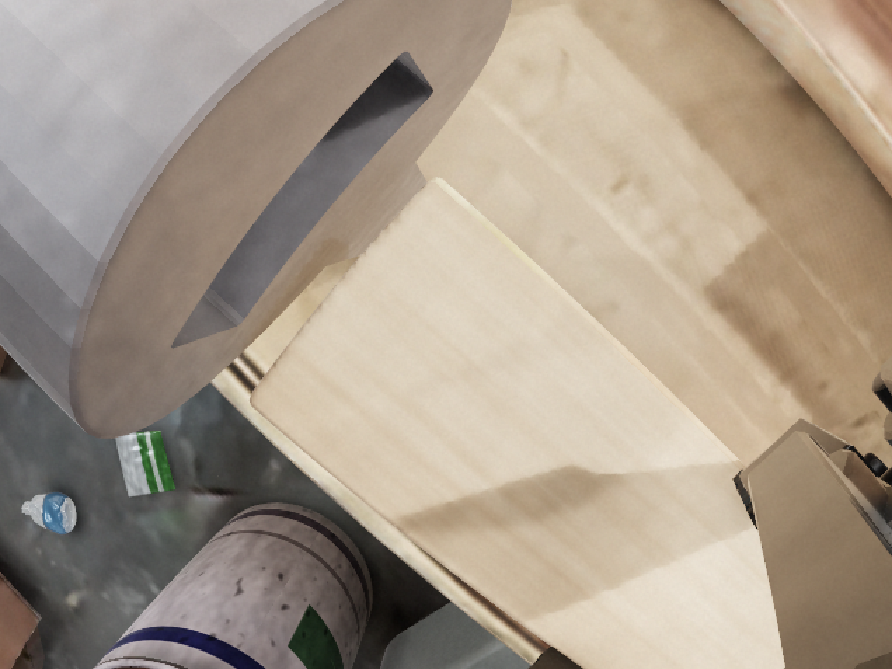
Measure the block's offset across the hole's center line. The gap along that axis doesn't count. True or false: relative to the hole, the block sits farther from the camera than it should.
True

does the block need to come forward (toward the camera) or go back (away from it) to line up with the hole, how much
forward, 22 mm

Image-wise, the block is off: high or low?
Low
